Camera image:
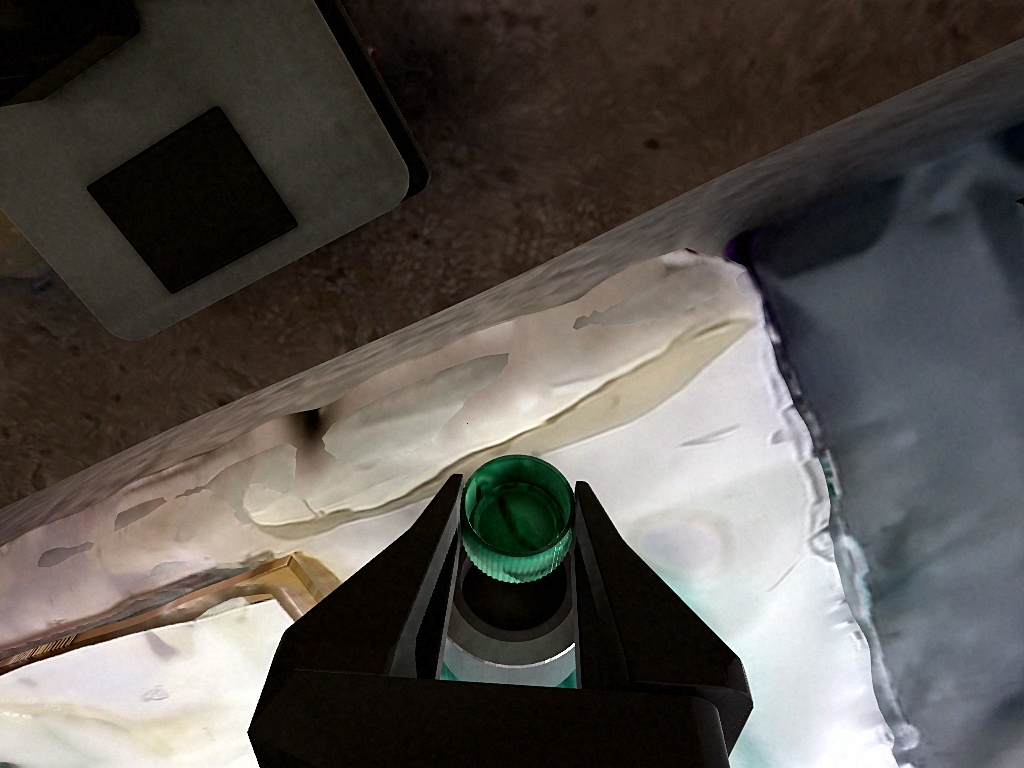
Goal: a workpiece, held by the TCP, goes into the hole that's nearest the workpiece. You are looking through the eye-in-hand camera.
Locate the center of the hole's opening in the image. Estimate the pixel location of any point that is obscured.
(513, 577)
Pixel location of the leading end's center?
(516, 531)
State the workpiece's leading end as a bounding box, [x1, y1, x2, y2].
[461, 483, 571, 584]
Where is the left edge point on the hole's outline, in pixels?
(460, 574)
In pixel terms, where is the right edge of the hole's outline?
(567, 581)
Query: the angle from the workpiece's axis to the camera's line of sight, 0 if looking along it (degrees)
26°
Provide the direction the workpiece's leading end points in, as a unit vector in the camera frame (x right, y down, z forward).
[-0.02, 0.62, 0.78]
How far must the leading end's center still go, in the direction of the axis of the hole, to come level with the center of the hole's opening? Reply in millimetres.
22.9 mm
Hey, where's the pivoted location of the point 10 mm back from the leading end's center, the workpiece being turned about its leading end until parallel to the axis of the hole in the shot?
(517, 512)
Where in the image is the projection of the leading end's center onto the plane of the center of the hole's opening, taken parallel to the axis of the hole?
(513, 569)
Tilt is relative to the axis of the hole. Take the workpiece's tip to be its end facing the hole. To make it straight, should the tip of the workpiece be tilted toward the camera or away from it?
The tip should be tilted 5° toward the camera.
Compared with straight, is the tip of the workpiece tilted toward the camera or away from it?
The tip is tilted 5° away from the camera.
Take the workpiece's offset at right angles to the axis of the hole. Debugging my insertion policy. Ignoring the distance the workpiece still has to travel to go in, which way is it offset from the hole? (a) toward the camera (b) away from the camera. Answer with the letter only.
b
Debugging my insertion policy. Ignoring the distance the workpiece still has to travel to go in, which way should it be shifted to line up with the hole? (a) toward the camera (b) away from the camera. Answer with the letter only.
a
